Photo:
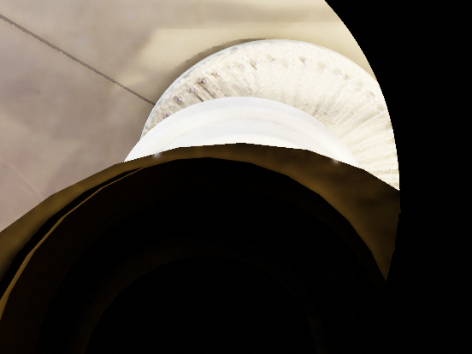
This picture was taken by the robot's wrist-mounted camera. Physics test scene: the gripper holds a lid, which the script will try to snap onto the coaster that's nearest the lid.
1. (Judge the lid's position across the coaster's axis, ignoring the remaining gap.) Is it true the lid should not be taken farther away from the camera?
Yes
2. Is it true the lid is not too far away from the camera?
No
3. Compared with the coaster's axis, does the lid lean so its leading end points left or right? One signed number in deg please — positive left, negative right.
-1
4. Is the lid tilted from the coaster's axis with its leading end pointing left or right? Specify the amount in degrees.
Right, 1°
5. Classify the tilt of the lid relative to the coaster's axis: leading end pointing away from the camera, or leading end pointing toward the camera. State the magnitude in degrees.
Away, 7°
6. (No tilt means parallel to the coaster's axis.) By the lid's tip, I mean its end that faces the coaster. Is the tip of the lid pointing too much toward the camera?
No
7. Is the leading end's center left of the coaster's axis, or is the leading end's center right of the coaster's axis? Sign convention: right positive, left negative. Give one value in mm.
-15.5
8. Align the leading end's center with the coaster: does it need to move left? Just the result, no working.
No
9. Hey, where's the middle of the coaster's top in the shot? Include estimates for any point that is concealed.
x=274, y=180
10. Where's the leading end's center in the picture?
x=241, y=228
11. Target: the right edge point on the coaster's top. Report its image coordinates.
x=409, y=150
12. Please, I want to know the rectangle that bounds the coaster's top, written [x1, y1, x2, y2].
[134, 42, 407, 292]
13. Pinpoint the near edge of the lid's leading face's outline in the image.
x=210, y=99
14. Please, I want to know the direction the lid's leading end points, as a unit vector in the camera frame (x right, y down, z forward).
[-0.05, -0.27, 0.96]
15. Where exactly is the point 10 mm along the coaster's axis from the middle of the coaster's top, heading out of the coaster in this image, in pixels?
x=278, y=192
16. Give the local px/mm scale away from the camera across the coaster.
2.4
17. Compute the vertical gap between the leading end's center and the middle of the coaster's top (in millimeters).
23.0 mm
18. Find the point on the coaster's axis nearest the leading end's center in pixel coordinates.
x=283, y=209
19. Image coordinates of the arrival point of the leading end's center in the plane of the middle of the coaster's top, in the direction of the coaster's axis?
x=236, y=197
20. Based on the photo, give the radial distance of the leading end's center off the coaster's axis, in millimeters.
15.9 mm
